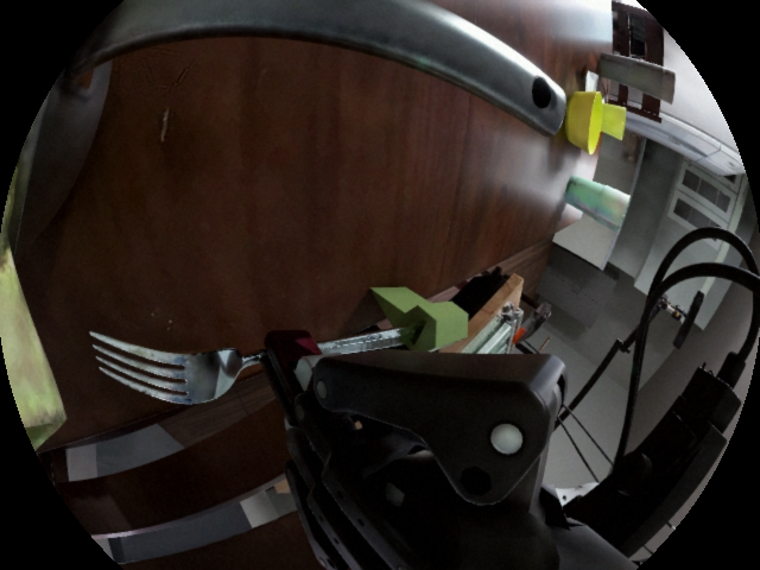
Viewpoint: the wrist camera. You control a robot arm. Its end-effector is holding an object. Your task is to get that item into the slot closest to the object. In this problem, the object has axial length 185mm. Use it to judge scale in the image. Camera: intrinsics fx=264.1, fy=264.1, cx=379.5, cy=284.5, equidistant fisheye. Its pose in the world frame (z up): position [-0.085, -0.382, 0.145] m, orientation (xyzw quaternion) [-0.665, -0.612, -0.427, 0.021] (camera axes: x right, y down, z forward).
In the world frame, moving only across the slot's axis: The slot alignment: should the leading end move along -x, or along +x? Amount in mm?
-x, 1.3 mm
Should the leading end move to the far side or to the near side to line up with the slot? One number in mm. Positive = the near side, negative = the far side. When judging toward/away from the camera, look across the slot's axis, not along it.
1.5
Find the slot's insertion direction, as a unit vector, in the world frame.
[0.28, 0.96, 0.00]
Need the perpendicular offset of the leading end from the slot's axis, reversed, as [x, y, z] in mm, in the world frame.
[-1.3, 0.4, 0.9]
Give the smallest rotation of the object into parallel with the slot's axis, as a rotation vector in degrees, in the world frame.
[3, -1, 4]
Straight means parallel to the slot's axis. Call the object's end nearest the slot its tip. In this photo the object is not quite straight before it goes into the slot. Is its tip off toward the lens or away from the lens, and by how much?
Away from the lens, 5°
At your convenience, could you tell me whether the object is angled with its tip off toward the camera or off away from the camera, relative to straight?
Away
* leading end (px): (414,332)
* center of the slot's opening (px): (417,331)
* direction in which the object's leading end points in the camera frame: [0.67, 0.02, 0.74]
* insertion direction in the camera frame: [0.73, -0.01, 0.68]
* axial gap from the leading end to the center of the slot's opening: 1.2 mm
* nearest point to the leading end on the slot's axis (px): (416,331)
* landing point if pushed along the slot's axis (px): (415,331)
